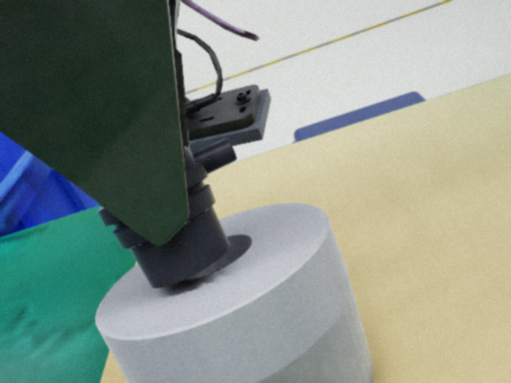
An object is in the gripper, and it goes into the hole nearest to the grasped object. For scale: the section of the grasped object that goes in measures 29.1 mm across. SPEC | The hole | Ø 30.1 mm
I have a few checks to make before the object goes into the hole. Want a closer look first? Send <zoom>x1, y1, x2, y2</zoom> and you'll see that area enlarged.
<zoom>90, 163, 310, 383</zoom>
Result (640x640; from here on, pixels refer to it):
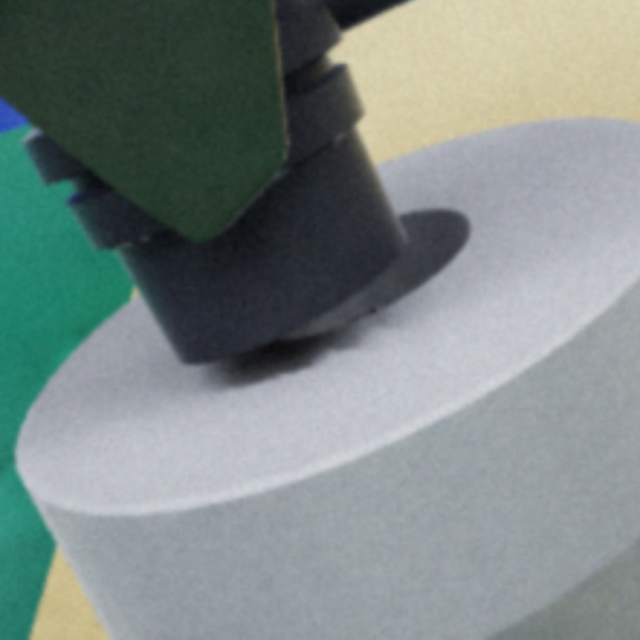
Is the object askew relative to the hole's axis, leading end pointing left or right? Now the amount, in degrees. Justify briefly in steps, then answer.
Leading end at [293, 293]
10 mm back along its center line: [253, 216]
If it were straight, that would be at [257, 216]
The difference has a component of 3.7 px left
At about 9.21 px/mm, that's 3.7 / 9.21 = 0.4 mm
Its tail end leans asin(0.4 / 10) = 2° that way, so its leading end points right
=> 2 degrees right
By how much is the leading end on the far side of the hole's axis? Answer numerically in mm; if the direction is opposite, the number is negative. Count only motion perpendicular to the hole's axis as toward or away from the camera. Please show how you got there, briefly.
Leading end at [293, 293], hole at [355, 270]
Gap along the axis ≈ 3.5 mm
Pushed straight in, it lands at [306, 320]
Its miss has a component of 23.9 px to the near side
Scale that way ≈ 2.93 px/mm
Offset = 23.9 / 2.93 = 8.2 mm
=> -8.2
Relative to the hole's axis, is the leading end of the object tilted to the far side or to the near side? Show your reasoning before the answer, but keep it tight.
If it were straight, the object would be seen about 71° from end-on
It's seen about 77° from end-on
Its tail end leans 77 - 71 = 6° to the far side, so its leading end points to the near side
=> Near side
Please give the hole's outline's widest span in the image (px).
253
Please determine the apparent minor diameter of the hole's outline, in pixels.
84
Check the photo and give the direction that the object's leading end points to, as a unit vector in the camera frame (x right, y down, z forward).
[0.42, 0.89, 0.14]
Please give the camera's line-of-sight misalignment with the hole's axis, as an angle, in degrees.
71
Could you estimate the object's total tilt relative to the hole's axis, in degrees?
6
